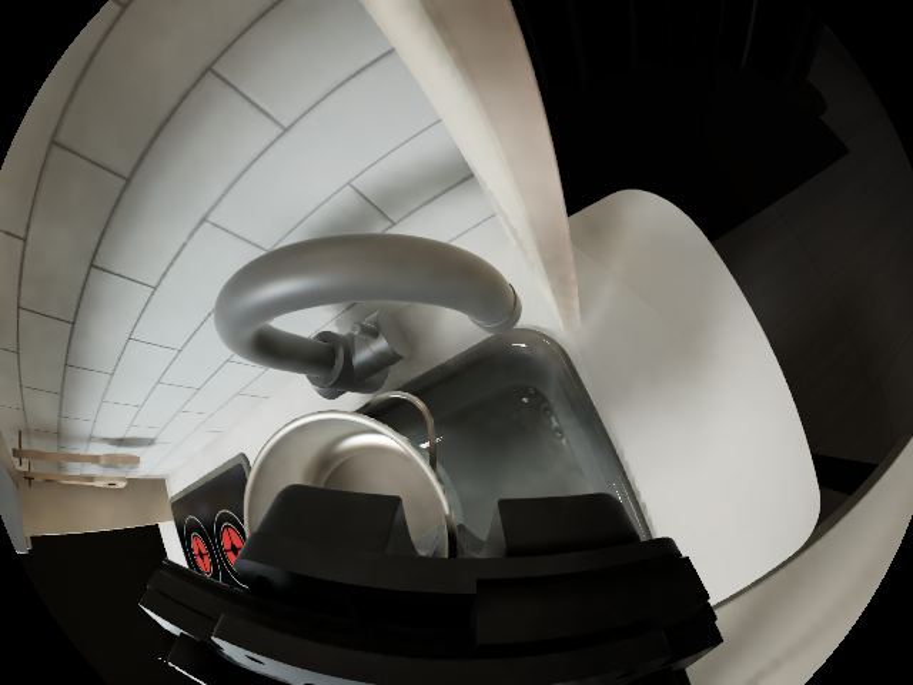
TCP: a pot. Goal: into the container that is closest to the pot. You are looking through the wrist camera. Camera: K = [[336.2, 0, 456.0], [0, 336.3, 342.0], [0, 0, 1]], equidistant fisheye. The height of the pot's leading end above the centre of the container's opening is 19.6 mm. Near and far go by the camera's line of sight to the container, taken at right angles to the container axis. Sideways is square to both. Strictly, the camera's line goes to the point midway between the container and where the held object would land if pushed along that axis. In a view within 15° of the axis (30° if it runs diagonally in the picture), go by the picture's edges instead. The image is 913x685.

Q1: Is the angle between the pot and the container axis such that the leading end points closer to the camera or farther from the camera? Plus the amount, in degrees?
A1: 13 degrees farther
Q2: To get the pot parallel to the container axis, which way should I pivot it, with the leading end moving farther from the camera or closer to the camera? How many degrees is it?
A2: 13 degrees closer
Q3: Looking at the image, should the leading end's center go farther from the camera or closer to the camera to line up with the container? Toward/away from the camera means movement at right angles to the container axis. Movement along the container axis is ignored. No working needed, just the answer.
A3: Closer
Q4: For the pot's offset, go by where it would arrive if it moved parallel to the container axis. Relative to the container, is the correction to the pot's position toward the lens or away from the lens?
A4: Toward the lens
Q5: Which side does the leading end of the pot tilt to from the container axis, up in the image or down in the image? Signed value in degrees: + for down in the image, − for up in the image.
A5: 1
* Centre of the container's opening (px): (426, 527)
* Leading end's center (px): (375, 519)
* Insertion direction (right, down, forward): [0.37, 0.18, 0.91]
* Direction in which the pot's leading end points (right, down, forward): [0.20, 0.33, 0.92]
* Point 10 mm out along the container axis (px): (419, 531)
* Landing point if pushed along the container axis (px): (392, 511)
